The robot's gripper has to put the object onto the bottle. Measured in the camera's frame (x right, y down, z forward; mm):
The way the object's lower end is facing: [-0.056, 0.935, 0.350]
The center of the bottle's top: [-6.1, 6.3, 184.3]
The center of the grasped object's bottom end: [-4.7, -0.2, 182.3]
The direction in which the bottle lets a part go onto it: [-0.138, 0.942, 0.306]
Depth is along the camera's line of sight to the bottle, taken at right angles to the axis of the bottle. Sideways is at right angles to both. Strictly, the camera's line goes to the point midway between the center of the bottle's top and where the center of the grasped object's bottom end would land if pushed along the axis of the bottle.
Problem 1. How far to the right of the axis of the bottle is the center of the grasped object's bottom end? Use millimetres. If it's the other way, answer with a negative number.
+0.4
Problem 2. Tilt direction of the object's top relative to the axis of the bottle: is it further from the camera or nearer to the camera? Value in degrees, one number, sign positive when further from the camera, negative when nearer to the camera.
-3
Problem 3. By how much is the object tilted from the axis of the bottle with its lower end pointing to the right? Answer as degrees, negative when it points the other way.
+5
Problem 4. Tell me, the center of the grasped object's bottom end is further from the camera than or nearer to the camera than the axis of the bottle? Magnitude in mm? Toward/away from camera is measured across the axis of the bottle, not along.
Further, 0.1 mm
